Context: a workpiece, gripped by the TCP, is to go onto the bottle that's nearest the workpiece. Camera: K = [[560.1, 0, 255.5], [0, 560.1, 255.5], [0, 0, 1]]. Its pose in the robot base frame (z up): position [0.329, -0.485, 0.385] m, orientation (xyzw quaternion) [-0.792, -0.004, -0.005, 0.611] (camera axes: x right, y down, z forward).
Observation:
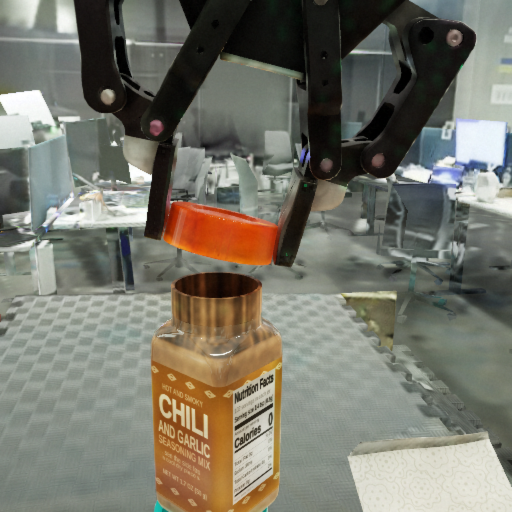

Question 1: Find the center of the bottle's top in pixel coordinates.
(217, 284)

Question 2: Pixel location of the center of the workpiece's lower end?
(217, 250)

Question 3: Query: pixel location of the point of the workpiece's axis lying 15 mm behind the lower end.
(225, 213)

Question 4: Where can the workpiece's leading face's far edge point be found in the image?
(216, 242)

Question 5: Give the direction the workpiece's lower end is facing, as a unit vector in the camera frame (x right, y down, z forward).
[-0.23, 0.96, 0.15]

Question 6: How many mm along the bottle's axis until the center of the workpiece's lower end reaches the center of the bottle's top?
14.3 mm

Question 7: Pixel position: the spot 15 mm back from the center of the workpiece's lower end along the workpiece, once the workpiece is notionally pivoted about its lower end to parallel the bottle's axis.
(217, 213)

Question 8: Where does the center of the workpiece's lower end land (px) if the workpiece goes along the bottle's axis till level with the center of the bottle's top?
(217, 283)

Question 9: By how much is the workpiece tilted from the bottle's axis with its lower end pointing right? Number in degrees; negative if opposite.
-12.9

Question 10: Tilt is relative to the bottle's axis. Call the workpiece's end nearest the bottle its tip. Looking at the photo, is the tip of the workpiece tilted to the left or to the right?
To the left.

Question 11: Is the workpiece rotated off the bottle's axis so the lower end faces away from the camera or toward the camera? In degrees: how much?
Toward, 5.2°

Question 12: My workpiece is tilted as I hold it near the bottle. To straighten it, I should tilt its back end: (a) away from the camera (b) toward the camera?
b

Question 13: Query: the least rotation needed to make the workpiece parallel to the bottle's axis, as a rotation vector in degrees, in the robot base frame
[6, -12, 0]

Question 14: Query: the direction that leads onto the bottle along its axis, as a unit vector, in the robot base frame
[0.00, 0.00, -1.00]

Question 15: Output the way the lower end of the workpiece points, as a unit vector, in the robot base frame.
[-0.22, -0.10, -0.97]

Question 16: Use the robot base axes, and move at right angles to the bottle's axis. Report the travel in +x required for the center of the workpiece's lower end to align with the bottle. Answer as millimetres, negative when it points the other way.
-0.1
